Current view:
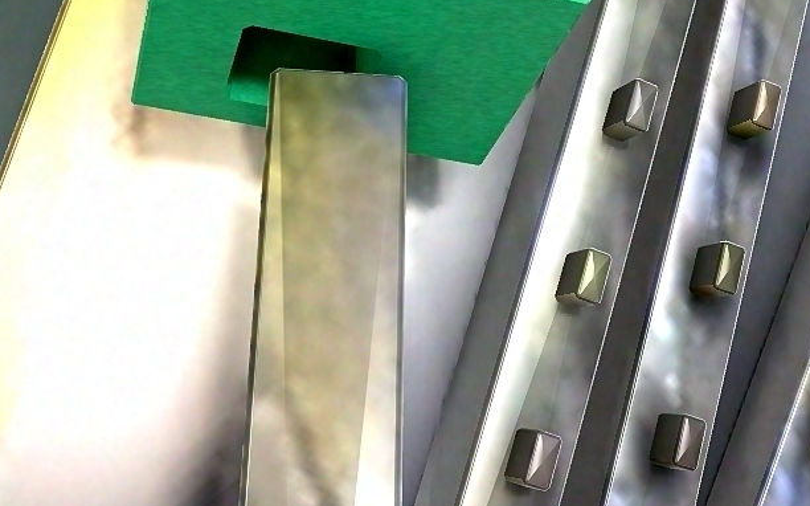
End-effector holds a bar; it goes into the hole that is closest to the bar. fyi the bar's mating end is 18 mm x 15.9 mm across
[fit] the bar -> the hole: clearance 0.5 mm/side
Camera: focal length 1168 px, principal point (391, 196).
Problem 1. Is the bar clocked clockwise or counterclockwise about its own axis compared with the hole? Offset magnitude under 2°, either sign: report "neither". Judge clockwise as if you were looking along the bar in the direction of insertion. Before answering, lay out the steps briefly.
Across its leading end, its midline runs from (270, 94) to (402, 102)
Matched to the hole, that would run from (271, 87) to (399, 108)
So it's rolled about 11° counterclockwise
Answer: counterclockwise

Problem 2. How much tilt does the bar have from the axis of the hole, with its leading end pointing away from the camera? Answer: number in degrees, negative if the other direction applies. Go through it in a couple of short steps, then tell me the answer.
If it were straight, the bar would be seen about 54° from end-on
It's seen about 60° from end-on
Its back end leans 60 - 54 = 6° away from the camera, so its leading end points towards the camera
Answer: -6

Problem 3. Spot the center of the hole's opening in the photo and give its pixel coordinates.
(301, 75)

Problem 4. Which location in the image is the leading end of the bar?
(336, 98)

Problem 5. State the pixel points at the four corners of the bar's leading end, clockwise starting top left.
(270, 63), (408, 72), (396, 130), (270, 122)

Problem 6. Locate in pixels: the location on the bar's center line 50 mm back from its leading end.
(320, 465)

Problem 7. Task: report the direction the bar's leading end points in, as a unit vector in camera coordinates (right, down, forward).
[0.02, -0.90, 0.43]

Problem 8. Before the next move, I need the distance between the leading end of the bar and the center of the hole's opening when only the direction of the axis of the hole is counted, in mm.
3.7 mm

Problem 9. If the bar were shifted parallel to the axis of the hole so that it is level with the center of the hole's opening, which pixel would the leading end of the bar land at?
(337, 76)

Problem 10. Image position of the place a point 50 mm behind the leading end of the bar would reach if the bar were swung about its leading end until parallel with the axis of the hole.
(319, 452)
